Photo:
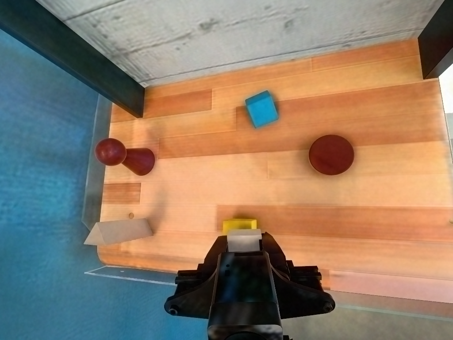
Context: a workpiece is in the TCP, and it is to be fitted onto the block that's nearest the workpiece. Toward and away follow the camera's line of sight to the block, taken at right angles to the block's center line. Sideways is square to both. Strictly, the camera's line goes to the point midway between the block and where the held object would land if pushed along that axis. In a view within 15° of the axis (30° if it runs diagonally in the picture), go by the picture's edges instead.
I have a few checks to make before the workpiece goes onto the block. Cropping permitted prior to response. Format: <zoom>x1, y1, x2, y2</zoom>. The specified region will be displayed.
<zoom>200, 190, 300, 290</zoom>
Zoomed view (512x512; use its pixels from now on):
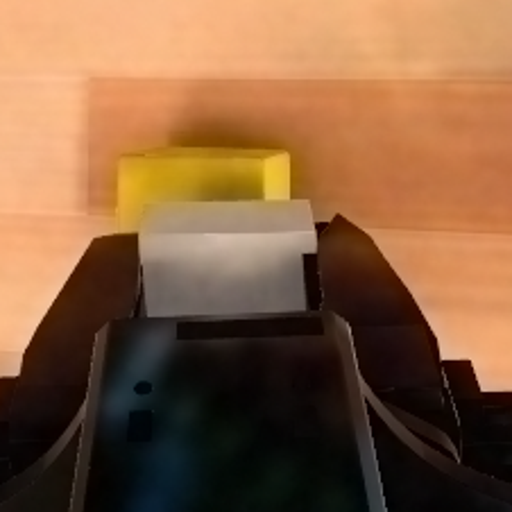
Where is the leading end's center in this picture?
(229, 279)
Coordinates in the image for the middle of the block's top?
(188, 234)
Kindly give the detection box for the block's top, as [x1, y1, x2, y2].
[113, 152, 266, 322]
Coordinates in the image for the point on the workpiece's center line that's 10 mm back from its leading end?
(229, 306)
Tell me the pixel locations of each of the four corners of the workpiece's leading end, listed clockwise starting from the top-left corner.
(143, 202), (308, 198), (314, 357), (151, 358)
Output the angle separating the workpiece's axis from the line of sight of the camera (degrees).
25°
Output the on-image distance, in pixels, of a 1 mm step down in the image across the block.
5.5
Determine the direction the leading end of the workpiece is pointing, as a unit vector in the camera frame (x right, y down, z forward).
[0.07, -0.10, 0.99]
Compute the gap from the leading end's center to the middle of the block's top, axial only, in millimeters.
12.0 mm
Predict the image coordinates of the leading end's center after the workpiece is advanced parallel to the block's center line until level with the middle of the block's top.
(243, 269)
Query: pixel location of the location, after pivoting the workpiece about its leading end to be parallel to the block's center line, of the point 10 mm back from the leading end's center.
(216, 289)
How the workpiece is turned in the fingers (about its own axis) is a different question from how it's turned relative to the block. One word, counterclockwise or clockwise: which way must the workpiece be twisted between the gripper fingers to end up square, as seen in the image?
counterclockwise
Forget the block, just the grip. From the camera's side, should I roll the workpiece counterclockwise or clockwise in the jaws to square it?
counterclockwise
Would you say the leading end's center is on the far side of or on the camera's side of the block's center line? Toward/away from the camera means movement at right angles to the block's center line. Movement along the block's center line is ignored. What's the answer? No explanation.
Camera's side
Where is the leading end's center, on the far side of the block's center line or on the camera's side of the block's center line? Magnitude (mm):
Camera's side, 6.0 mm
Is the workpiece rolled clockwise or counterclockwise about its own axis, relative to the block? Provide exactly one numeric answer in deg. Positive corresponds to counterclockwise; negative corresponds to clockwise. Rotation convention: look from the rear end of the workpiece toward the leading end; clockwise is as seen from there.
0
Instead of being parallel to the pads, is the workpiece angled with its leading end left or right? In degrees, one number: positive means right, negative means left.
0
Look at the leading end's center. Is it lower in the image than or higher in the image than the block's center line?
Lower
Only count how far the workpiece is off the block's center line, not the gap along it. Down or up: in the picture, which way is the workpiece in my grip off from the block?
down
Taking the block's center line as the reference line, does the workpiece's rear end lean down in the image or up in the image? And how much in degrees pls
Down, 20°
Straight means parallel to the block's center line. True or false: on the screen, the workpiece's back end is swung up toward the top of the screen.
False
